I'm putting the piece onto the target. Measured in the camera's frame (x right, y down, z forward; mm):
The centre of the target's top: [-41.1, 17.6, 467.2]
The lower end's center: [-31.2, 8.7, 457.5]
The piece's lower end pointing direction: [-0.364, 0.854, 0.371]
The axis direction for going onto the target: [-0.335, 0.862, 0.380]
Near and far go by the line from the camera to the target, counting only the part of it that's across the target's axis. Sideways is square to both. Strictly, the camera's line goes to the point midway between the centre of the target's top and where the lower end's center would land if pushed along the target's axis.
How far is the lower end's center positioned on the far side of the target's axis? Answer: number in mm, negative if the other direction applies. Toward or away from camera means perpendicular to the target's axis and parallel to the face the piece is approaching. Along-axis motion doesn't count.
-4.8
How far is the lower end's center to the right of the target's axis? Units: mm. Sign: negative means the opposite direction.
5.7
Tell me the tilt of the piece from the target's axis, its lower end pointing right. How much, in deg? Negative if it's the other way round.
-2
